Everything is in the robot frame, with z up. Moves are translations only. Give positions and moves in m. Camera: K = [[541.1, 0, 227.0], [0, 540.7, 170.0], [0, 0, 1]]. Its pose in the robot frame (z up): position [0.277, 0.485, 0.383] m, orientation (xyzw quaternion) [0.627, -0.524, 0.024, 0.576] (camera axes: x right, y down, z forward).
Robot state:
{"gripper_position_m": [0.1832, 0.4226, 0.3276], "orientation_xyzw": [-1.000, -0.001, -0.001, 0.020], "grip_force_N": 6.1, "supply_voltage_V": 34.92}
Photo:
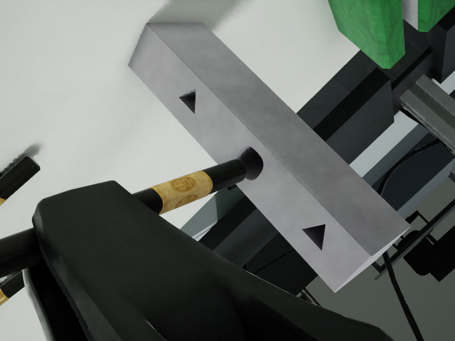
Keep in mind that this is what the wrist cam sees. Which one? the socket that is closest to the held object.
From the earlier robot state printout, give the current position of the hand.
[0.1832, 0.4226, 0.3276]
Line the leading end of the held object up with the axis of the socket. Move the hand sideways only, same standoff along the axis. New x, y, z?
[0.1814, 0.4226, 0.3255]
